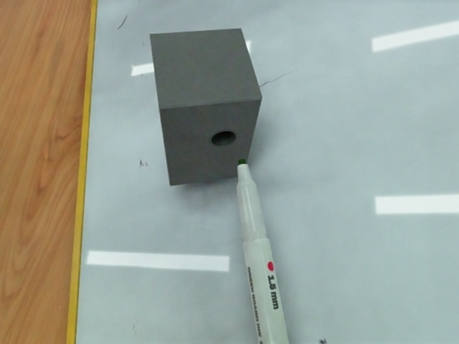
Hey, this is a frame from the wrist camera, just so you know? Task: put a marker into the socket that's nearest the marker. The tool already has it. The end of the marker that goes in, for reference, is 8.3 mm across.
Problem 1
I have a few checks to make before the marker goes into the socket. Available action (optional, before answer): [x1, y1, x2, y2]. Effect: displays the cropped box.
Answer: [170, 110, 330, 270]
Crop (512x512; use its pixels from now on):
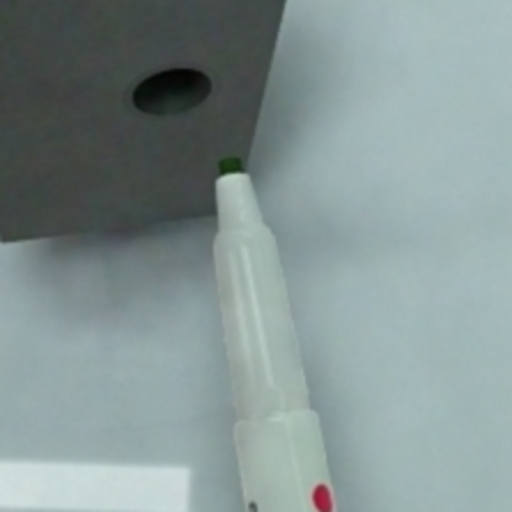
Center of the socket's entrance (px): [172, 92]
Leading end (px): [229, 162]
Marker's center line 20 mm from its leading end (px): [256, 314]
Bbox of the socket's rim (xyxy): [132, 68, 211, 115]
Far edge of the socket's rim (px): [177, 113]
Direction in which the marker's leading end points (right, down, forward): [-0.15, -0.92, 0.35]
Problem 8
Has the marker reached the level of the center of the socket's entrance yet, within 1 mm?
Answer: No
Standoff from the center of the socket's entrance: 13.5 mm
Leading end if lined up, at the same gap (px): [191, 179]
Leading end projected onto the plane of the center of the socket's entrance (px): [208, 74]
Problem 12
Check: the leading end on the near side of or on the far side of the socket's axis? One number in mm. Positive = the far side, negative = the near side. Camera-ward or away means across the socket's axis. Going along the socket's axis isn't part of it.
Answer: -2.1
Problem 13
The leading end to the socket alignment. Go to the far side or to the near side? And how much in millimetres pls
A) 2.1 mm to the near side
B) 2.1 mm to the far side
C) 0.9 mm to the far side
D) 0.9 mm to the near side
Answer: B
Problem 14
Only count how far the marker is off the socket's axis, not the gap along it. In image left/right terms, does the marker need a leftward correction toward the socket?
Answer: Yes
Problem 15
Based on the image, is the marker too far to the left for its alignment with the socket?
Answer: No
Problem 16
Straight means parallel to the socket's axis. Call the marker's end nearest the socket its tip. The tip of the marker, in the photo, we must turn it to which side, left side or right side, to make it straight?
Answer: left
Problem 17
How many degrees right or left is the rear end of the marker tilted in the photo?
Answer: 3° left.
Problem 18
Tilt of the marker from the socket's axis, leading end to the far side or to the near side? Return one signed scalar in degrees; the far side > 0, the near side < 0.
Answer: -7
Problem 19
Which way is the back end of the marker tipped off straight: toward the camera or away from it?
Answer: The back end is tipped away from the camera.
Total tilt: 8°
